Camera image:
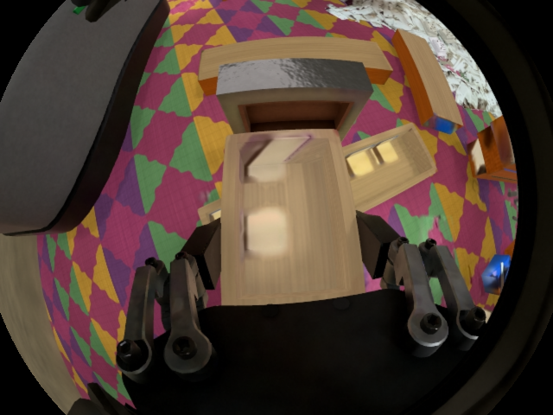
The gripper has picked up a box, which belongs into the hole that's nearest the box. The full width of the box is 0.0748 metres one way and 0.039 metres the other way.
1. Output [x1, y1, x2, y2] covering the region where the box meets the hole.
[110, 50, 420, 360]
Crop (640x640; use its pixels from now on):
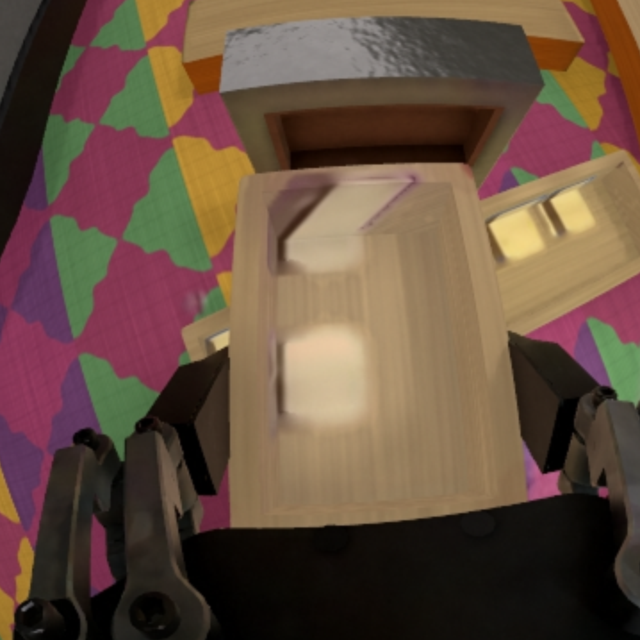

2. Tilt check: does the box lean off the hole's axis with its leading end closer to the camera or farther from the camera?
Farther

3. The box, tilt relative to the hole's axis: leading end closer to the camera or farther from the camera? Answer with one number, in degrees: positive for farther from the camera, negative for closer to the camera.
11

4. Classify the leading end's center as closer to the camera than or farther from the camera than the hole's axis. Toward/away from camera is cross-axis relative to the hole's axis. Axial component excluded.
Closer

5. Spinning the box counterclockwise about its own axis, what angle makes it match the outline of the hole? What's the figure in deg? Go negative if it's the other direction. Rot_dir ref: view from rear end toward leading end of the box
0

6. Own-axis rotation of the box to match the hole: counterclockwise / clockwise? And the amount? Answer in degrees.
0 degrees

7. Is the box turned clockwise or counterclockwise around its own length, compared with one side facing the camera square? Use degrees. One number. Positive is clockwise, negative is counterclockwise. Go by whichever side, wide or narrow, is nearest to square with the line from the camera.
2

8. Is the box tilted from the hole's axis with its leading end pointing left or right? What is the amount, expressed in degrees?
1 degree left

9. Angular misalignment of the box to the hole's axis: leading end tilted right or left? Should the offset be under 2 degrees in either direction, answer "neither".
neither
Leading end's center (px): [356, 200]
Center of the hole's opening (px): [383, 139]
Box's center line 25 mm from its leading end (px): [361, 262]
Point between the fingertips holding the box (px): [365, 332]
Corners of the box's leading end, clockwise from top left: [240, 174], [468, 162], [447, 225], [264, 235]
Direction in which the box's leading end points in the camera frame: [-0.05, -0.95, 0.32]
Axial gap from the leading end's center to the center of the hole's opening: 28 mm
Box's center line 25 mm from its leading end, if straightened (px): [361, 267]
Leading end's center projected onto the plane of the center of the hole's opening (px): [350, 135]
